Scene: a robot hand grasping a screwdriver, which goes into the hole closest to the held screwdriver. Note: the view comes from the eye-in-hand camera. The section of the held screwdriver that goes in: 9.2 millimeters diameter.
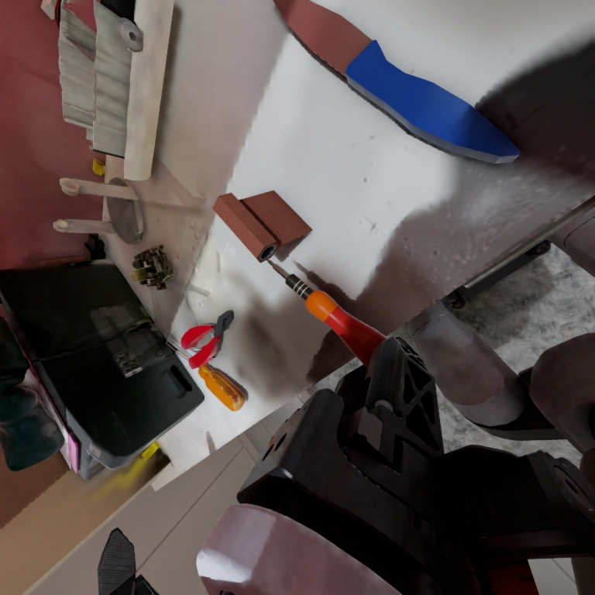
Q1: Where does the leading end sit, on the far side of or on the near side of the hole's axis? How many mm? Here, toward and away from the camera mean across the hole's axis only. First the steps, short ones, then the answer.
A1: Leading end at (266, 258), hole at (268, 252)
Gap along the axis ≈ 7.2 mm
Pushed straight in, it lands at (260, 251)
Its miss has a component of 5.8 px to the near side
Scale that way ≈ 0.59 px/mm
Offset = 5.8 / 0.59 = 9.8 mm
Answer: 9.8 mm to the near side

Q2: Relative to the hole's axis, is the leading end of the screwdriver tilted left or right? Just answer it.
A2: left

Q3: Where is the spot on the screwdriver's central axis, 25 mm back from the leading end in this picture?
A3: (291, 280)

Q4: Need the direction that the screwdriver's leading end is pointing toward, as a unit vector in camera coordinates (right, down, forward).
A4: [-0.74, -0.64, 0.21]

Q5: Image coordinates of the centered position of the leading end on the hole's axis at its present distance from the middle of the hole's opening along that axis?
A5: (274, 259)

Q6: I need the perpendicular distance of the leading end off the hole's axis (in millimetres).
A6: 10.6
